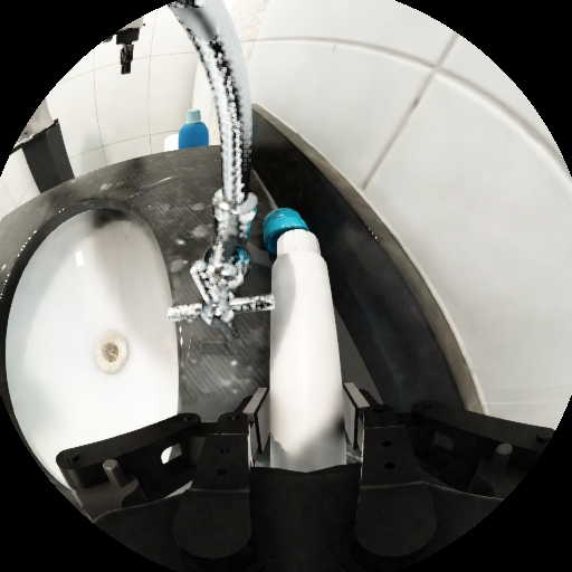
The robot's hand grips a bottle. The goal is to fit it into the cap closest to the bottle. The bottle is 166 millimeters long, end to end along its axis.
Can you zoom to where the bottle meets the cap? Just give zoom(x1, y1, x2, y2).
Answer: zoom(180, 160, 410, 390)
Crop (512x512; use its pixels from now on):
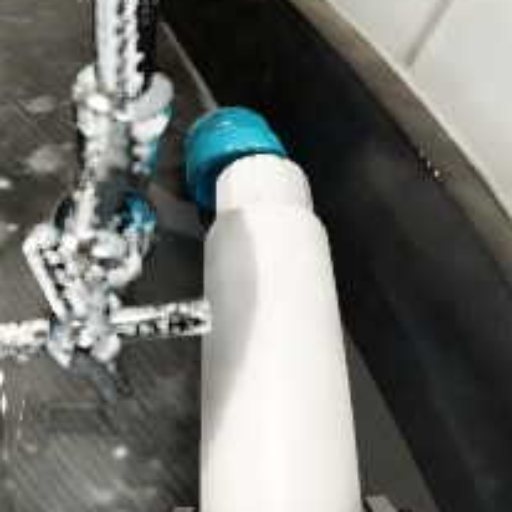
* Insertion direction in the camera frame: [-0.24, -0.86, 0.44]
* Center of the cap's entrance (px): (241, 183)
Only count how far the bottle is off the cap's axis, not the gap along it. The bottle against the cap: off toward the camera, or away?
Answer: toward the camera
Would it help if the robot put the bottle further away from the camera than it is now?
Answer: Yes
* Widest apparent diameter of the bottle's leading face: 92 px
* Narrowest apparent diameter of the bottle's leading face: 64 px
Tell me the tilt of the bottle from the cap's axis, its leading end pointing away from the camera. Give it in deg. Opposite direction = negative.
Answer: 9
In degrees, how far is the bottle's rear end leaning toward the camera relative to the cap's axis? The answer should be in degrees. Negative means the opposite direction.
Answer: 9
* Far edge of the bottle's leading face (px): (270, 218)
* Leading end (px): (262, 188)
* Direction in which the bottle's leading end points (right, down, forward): [-0.02, -0.84, 0.55]
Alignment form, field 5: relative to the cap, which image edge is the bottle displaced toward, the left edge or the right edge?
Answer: Right edge
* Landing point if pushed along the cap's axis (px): (256, 173)
